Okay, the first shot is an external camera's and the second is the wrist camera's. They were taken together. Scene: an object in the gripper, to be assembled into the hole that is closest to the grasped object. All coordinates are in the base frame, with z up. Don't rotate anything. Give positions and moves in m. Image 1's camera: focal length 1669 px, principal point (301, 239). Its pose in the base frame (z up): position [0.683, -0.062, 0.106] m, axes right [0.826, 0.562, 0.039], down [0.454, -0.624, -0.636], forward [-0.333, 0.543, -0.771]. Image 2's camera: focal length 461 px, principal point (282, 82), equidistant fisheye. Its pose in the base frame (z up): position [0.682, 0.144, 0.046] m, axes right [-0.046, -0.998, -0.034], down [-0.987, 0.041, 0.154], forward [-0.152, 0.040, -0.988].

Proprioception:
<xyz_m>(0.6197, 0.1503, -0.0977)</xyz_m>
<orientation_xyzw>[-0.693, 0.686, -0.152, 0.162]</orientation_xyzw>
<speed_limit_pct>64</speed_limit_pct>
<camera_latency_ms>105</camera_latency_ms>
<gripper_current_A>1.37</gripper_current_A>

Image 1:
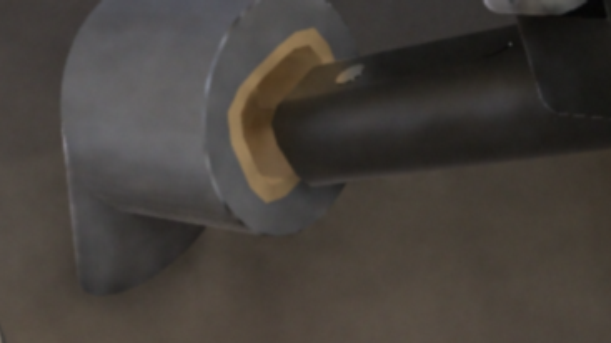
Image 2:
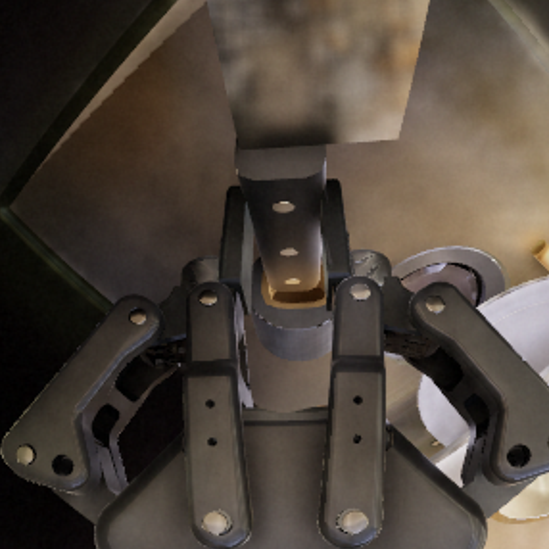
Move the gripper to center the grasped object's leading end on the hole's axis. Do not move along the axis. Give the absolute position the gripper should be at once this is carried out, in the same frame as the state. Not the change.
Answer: (0.6181, 0.1483, -0.0943)
